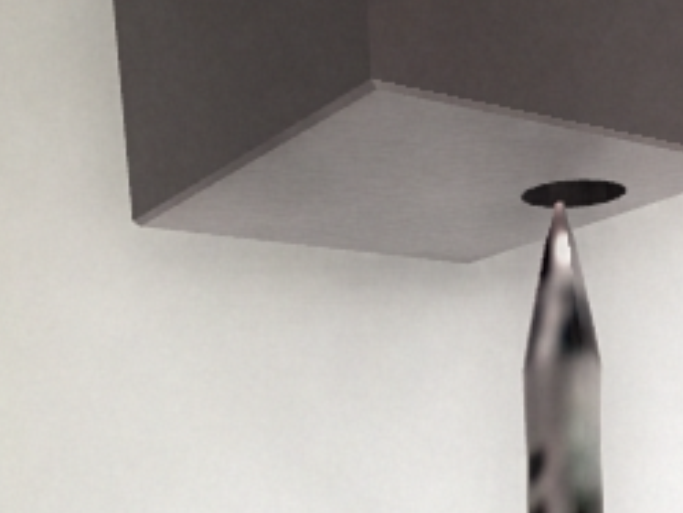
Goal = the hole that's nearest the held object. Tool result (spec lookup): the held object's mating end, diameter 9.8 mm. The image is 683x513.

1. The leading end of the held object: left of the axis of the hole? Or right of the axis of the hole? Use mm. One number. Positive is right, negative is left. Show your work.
Leading end at x=559, y=203, hole at x=573, y=194
Gap along the axis ≈ 0.1 mm
Pushed straight in, it lands at x=559, y=202
Its miss has a component of 14.0 px left
Scale that way ≈ 8.45 px/mm
Offset = 14.0 / 8.45 = 1.7 mm
So: -1.7
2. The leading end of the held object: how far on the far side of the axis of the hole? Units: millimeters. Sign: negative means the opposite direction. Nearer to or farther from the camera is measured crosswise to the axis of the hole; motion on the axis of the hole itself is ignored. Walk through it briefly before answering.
Leading end at x=559, y=203, hole at x=573, y=194
Gap along the axis ≈ 0.1 mm
Pushed straight in, it lands at x=559, y=202
Its miss has a component of 7.3 px away from the camera
Scale that way ≈ 2.18 px/mm
Offset = 7.3 / 2.18 = 3.3 mm
So: 3.3
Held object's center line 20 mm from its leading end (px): x=561, y=376
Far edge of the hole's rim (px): x=573, y=207
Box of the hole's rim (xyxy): [520, 179, 626, 208]
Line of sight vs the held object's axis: 76°
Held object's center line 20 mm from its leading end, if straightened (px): x=563, y=376
